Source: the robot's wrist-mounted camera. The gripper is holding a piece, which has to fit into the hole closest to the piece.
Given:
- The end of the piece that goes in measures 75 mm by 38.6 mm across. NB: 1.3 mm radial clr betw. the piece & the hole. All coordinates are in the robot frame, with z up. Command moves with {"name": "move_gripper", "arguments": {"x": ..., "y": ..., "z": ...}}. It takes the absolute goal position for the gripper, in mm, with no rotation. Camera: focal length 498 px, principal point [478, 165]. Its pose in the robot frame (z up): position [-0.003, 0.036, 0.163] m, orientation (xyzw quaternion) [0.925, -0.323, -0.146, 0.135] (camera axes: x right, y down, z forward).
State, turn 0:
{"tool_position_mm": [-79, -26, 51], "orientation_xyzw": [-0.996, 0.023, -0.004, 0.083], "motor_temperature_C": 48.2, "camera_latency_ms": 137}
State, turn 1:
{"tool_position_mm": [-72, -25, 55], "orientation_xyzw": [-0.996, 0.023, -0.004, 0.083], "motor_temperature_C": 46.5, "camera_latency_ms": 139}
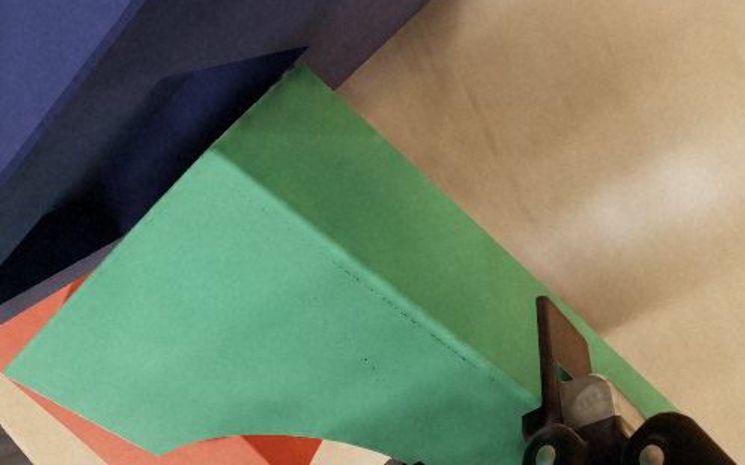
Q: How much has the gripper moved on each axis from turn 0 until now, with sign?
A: [7, 1, 4]
